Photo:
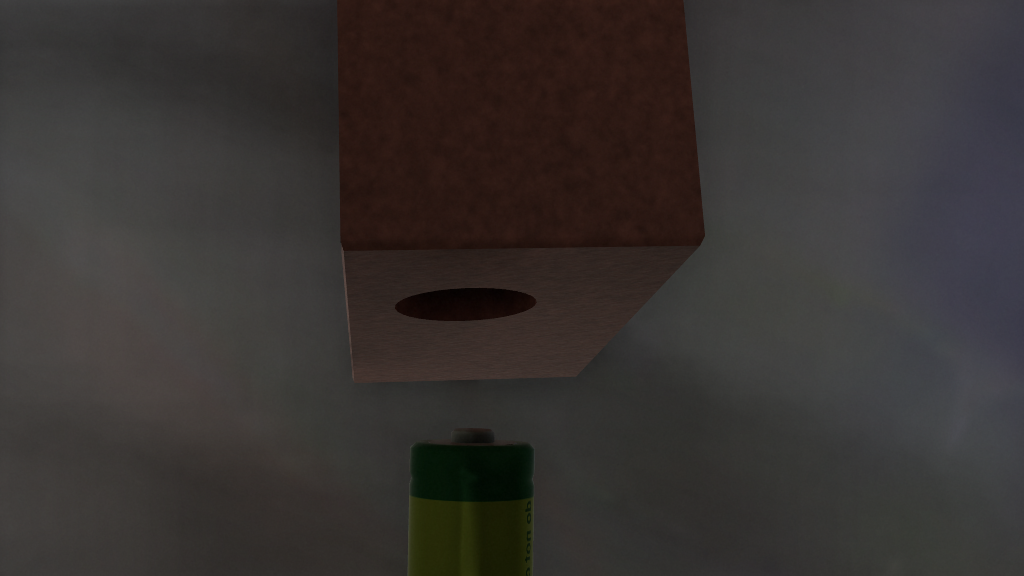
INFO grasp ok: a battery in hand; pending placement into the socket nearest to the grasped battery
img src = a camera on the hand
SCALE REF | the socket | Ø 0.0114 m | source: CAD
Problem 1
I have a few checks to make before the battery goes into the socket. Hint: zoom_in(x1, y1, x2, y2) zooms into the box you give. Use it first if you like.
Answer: zoom_in(230, 116, 690, 576)
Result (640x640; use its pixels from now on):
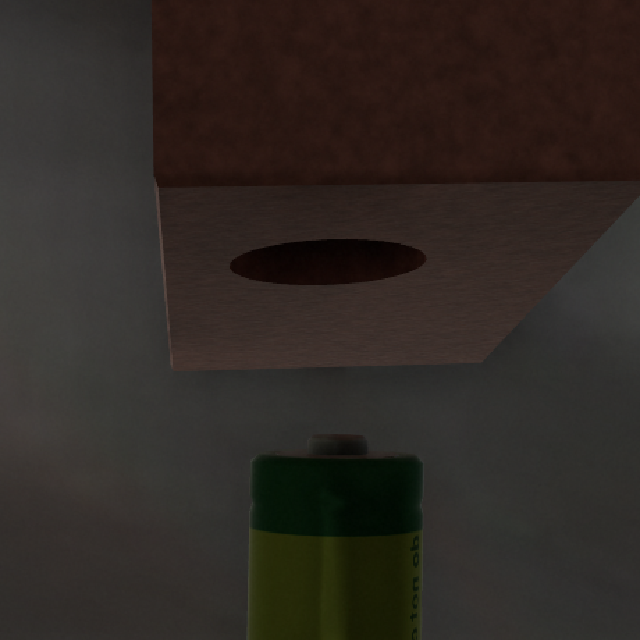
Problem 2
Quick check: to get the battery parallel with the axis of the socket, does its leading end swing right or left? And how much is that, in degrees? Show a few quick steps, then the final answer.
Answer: Leading end at (337, 435)
10 mm back along its center line: (334, 605)
If it were straight, that would be at (344, 607)
The difference has a component of 10.0 px left
At about 17.1 px/mm, that's 10.0 / 17.1 = 0.6 mm
Its rear end leans asin(0.6 / 10) = 3° that way, so its leading end points right
=> 3° left
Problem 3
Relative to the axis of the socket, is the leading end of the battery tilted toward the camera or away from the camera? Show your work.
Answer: If it were straight, the battery would be seen about 83° from end-on
It's seen about 93° from end-on
Its rear end leans 93 - 83 = 10° away from the camera, so its leading end points toward the camera
=> Toward
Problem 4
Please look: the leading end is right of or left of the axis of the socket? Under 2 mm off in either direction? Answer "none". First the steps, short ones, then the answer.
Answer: Leading end at (337, 435), socket at (328, 263)
Gap along the axis ≈ 9.4 mm
Pushed straight in, it lands at (331, 281)
Its miss has a component of 2.7 px right
Scale that way ≈ 16.84 px/mm
Offset = 2.7 / 16.84 = 0.2 mm
=> none
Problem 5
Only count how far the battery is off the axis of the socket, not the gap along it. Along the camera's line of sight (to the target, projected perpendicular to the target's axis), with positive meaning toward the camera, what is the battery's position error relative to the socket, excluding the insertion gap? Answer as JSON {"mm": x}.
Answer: {"mm": -4.8}
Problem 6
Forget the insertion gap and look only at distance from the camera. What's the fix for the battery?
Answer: Move it toward the camera.
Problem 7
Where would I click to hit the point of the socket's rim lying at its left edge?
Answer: (229, 267)
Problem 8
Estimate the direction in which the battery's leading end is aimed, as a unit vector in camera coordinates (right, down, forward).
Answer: [0.02, -1.00, 0.06]
